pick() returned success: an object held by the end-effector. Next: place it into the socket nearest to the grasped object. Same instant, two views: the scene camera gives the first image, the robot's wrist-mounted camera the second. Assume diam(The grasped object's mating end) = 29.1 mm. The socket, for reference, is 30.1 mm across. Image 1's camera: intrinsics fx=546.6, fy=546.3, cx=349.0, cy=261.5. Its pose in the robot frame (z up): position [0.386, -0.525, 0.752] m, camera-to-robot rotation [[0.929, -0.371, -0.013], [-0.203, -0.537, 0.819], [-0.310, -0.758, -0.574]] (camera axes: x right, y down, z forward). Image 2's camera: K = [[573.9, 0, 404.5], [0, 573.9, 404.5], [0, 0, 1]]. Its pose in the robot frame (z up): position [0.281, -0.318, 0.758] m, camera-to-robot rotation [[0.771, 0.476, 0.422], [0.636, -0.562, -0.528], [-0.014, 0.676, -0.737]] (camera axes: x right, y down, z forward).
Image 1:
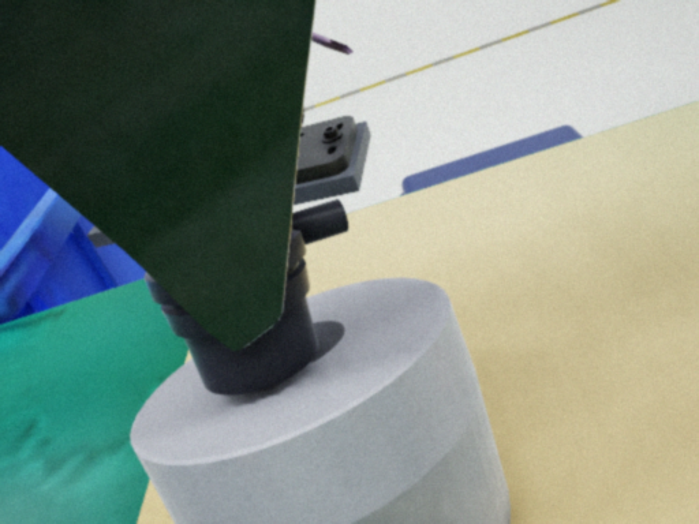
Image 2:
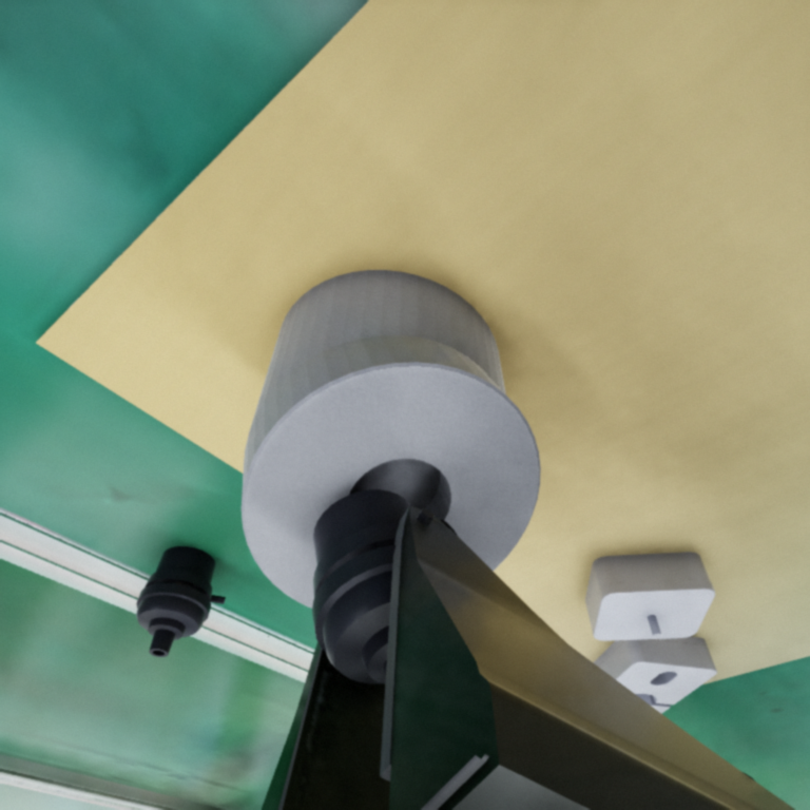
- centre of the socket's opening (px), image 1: (290, 349)
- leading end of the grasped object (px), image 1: (261, 360)
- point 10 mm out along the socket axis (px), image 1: (275, 315)
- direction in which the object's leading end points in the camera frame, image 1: [0.25, 0.92, 0.30]
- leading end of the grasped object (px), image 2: (365, 530)
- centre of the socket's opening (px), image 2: (399, 505)
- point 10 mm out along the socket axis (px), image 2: (407, 527)
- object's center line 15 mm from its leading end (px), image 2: (377, 571)
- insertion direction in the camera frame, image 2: [-0.22, -0.42, 0.88]
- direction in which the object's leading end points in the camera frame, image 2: [-0.27, -0.52, 0.81]
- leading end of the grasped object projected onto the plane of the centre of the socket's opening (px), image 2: (363, 522)
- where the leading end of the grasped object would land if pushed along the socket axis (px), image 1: (267, 373)
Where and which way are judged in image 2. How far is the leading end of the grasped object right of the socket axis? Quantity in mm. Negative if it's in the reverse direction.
-11.0
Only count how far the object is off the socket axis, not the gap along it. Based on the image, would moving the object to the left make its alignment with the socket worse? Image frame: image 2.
Yes
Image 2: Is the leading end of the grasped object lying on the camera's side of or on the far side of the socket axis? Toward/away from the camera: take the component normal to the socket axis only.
far side
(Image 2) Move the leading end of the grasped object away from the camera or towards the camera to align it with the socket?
towards
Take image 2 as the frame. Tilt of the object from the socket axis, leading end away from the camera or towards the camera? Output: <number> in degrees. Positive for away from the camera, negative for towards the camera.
-8
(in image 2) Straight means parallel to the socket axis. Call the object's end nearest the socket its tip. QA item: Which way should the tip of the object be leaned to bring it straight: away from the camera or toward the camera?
The tip should be leaned 8° away from the camera.
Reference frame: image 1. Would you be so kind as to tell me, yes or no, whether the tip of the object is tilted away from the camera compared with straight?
Yes
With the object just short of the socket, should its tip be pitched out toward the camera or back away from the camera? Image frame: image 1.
Out toward the camera
